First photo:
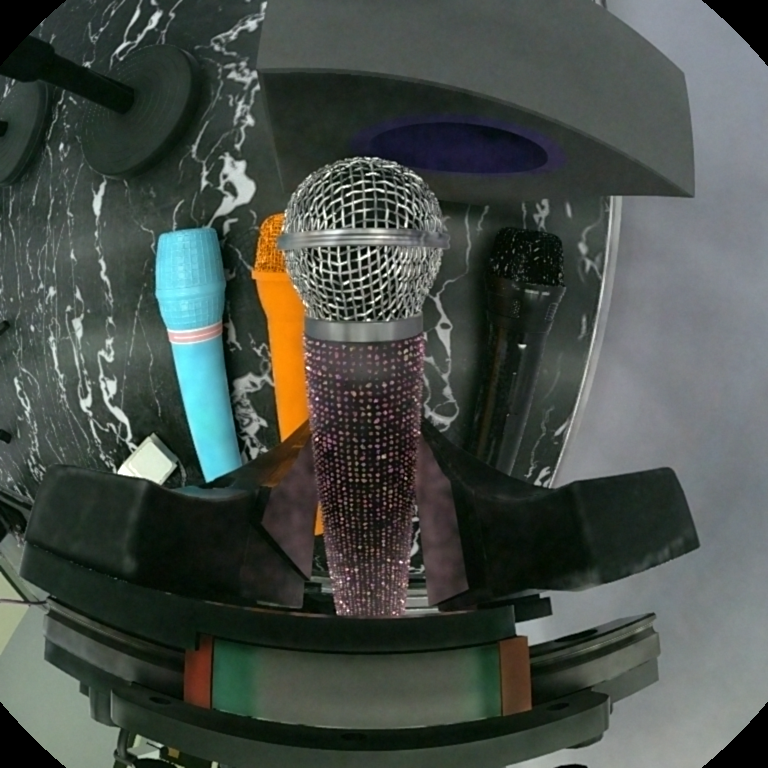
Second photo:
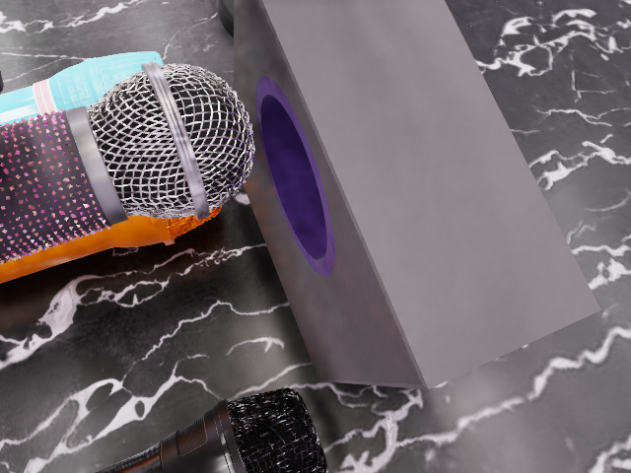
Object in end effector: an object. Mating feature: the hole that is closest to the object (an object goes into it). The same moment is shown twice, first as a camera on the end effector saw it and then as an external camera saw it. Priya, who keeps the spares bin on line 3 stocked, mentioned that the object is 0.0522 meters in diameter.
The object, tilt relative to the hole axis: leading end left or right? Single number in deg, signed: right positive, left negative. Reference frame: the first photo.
-1
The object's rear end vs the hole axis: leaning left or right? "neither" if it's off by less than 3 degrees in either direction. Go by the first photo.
neither
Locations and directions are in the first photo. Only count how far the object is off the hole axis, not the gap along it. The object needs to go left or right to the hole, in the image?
Right
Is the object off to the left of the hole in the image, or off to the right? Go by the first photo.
It's off to the left.
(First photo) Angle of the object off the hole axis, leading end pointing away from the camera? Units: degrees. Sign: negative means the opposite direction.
+1
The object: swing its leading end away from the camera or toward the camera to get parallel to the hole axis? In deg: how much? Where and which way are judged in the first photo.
1 degree toward
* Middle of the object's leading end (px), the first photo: (363, 160)
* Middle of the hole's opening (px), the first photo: (457, 153)
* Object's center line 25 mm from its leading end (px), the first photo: (362, 238)
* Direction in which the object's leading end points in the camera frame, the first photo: [0.01, -0.93, -0.37]
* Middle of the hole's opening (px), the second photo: (291, 180)
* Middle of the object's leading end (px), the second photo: (249, 121)
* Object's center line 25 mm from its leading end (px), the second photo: (177, 142)
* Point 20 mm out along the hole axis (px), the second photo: (231, 199)
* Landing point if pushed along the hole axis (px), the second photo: (259, 118)
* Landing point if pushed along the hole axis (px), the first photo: (363, 148)
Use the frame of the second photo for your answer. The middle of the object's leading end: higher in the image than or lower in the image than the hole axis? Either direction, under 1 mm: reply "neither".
Higher
